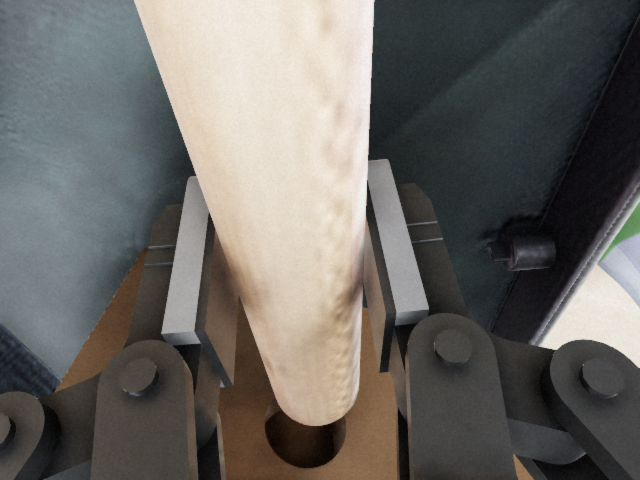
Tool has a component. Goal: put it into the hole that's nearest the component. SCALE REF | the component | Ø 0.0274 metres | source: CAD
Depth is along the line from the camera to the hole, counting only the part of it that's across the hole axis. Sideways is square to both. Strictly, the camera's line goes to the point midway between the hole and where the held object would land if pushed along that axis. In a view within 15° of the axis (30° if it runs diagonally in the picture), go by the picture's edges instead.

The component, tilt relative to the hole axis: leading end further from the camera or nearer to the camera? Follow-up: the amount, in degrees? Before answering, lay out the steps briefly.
Leading end at (316, 383)
50 mm back along its center line: (304, 305)
If it were straight, that would be at (353, 296)
The difference has a component of 24.3 px nearer to the camera
At about 3.35 px/mm, that's 24.3 / 3.35 = 7.3 mm
Its tail end leans asin(7.3 / 50) = 8° that way, so its leading end points further from the camera
Final answer: 8 degrees further
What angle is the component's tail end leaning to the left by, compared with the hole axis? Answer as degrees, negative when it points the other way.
11
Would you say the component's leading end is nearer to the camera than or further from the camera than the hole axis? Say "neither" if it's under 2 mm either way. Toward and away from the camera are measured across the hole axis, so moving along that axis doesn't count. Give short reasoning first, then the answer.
Leading end at (316, 383), hole at (306, 424)
Gap along the axis ≈ 24.4 mm
Pushed straight in, it lands at (304, 412)
Its miss has a component of 9.9 px further from the camera
Scale that way ≈ 2.73 px/mm
Offset = 9.9 / 2.73 = 3.6 mm
Final answer: further
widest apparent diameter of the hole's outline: 85 px
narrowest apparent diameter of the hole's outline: 80 px
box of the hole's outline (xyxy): [264, 384, 346, 468]
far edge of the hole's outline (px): (321, 388)
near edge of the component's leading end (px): (300, 424)
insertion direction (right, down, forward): [-0.19, 0.65, 0.73]
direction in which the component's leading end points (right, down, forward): [0.05, 0.62, 0.78]
